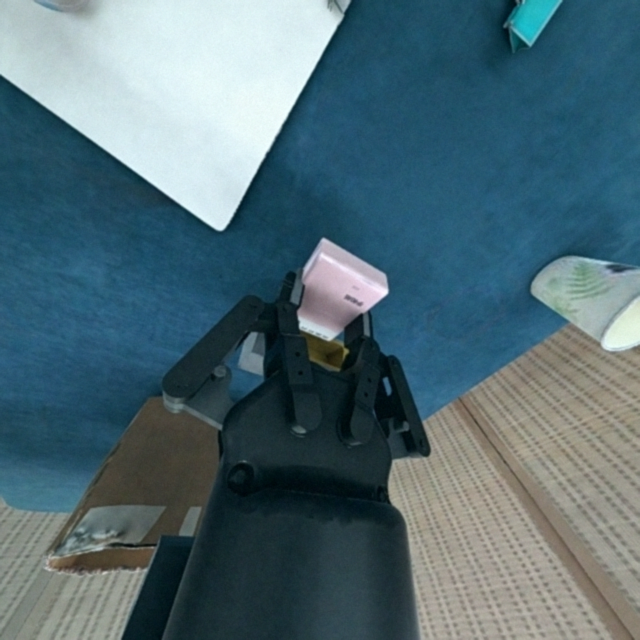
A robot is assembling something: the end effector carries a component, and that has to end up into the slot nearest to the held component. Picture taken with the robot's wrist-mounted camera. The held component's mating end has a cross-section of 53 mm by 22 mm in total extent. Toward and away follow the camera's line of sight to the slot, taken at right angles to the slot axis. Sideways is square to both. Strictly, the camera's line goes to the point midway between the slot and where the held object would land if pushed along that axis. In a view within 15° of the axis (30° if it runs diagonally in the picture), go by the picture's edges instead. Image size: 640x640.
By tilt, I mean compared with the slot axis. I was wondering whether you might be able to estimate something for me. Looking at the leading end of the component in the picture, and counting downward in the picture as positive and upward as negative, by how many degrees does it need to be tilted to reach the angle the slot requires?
-5.9°
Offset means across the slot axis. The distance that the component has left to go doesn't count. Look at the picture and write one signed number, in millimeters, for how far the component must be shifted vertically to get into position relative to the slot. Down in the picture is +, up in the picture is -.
+24.7 mm
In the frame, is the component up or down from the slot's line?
It's up from the line in the frame.
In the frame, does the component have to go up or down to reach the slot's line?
It has to go down in the frame.
